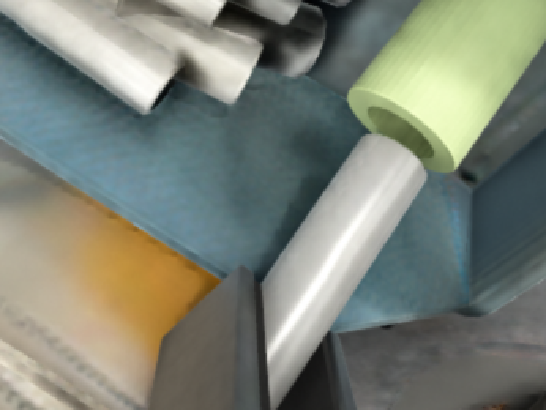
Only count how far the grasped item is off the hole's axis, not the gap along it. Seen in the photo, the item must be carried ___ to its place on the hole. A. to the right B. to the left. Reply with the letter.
B

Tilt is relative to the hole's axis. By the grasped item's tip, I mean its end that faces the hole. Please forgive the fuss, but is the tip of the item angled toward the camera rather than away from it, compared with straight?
No

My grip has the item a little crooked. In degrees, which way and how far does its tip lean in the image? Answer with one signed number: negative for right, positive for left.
2°
